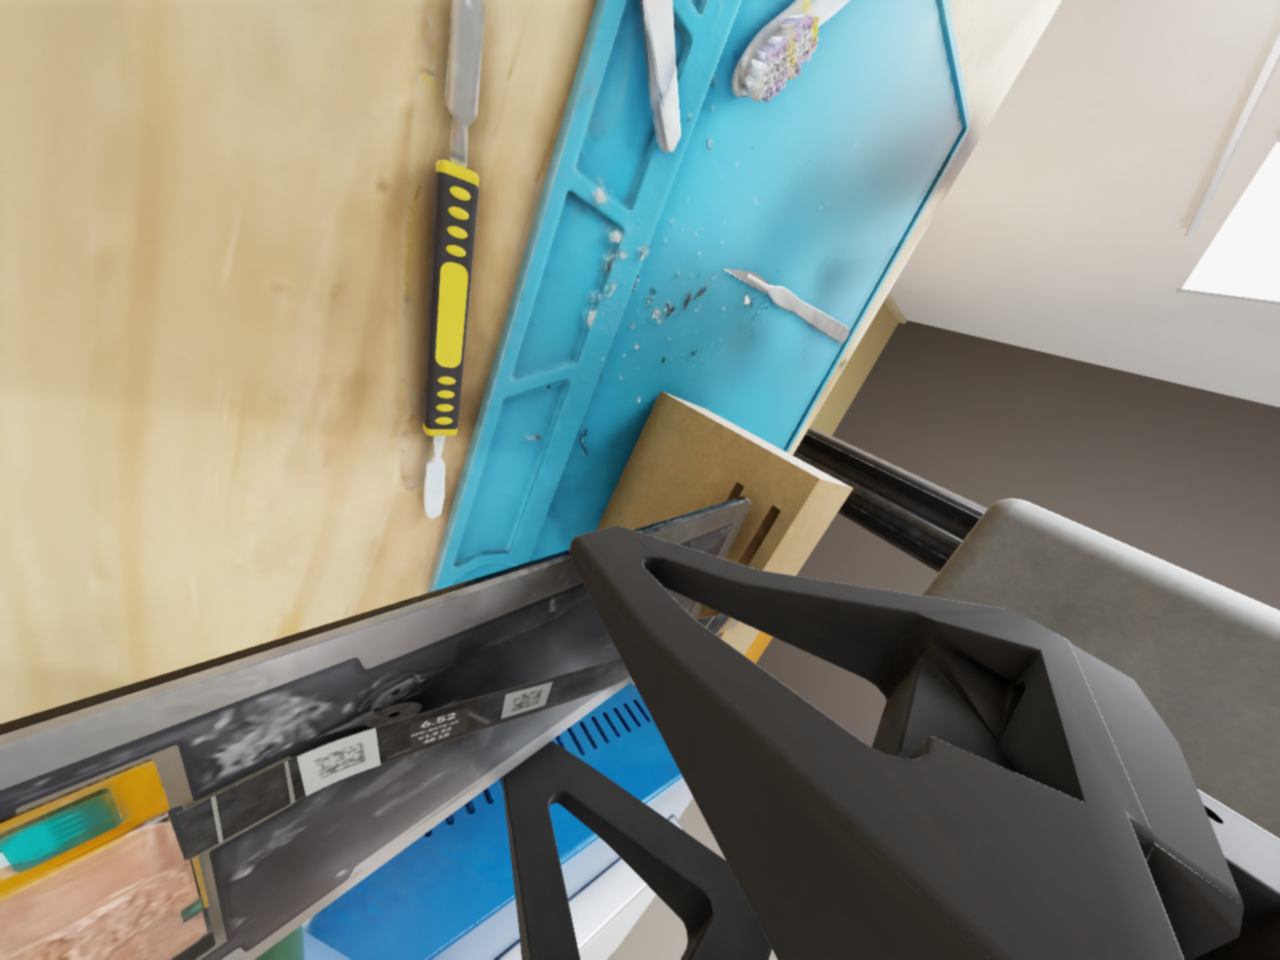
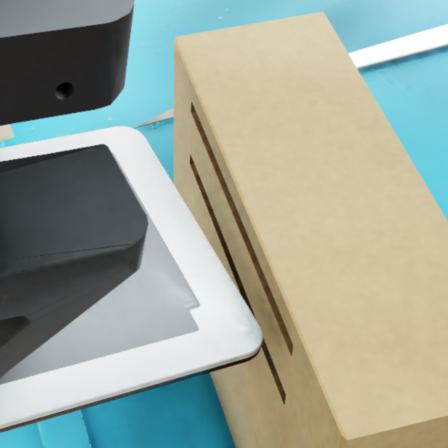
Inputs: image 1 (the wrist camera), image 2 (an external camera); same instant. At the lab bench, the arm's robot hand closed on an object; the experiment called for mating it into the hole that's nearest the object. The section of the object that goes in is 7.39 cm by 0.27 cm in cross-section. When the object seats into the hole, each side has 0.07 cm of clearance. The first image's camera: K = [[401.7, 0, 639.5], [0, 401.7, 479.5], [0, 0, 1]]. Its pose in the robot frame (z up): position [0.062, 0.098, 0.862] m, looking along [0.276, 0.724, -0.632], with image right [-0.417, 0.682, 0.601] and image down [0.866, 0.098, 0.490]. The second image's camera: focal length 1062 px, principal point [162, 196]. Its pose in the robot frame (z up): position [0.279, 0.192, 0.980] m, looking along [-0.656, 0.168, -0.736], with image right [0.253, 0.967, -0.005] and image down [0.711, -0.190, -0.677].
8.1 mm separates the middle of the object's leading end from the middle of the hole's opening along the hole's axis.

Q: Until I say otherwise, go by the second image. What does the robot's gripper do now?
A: Swing the object's rear end 12° to the far side, pivoting on its leading end. Shift the object 1.0 mm toward the top of the picture and 5.2 mm to the near side. Then slide it straight in.
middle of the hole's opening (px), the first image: [730, 585]
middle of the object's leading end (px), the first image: [714, 574]
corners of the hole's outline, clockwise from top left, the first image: [772, 505], [781, 510], [692, 657], [685, 650]
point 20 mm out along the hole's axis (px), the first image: [702, 590]
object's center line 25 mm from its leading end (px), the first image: [678, 594]
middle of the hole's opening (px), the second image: [236, 215]
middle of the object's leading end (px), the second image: [198, 227]
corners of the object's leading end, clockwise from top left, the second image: [141, 128], [268, 338], [266, 346], [139, 136]
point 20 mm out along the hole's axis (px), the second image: [150, 233]
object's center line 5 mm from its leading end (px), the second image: [178, 232]
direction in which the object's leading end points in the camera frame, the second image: [0.91, -0.20, 0.37]
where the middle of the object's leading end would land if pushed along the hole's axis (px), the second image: [232, 220]
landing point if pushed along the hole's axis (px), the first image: [725, 573]
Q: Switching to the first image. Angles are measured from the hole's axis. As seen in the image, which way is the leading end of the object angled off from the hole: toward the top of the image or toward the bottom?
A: top
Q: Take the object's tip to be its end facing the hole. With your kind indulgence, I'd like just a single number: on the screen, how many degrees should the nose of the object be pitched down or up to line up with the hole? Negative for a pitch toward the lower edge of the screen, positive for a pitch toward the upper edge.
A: -12°
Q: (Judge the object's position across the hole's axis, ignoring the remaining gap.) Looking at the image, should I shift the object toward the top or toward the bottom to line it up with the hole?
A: Shift it toward the bottom of the image.
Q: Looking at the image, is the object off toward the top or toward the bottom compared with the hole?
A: It's off toward the top of the image.
